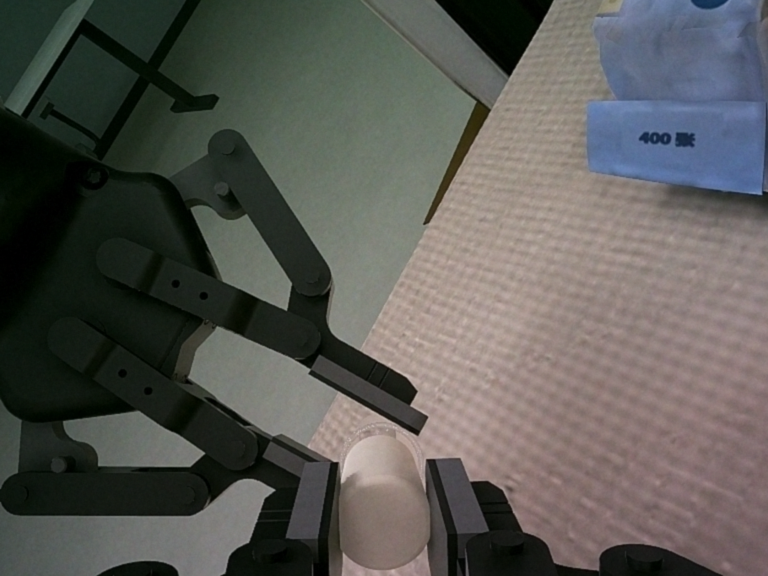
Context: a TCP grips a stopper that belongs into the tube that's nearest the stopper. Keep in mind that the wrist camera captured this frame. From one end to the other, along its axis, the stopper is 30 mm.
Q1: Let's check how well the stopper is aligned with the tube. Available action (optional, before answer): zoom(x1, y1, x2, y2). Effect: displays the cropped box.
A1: zoom(290, 370, 470, 550)
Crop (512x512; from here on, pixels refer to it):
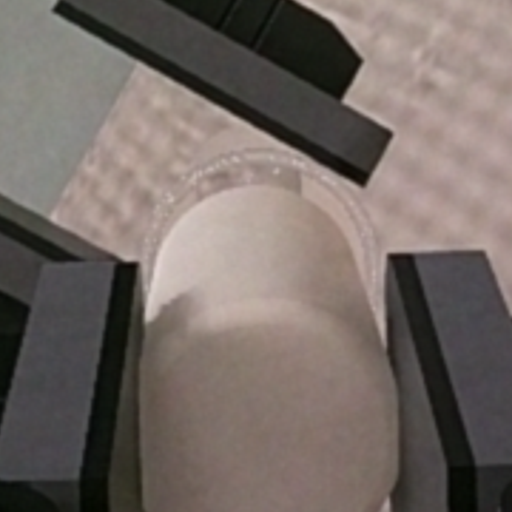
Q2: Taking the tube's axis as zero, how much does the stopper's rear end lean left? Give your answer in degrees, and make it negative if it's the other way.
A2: -0.8
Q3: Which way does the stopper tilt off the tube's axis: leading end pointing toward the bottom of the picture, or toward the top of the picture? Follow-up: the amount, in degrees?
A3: 16.6° up
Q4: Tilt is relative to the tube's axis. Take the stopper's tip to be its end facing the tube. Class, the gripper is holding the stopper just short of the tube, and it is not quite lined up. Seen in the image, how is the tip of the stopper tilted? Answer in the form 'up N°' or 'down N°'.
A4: up 16.6°
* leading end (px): [255, 278]
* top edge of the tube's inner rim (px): [259, 164]
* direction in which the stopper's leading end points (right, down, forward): [-0.02, -0.14, 0.99]
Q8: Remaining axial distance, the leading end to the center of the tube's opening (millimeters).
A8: Hard to tell from nearly end-on: about 2 to 22 mm. A look from the side would settle it.
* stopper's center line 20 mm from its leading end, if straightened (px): [257, 300]
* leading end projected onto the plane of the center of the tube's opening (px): [255, 273]
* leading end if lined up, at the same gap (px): [260, 278]
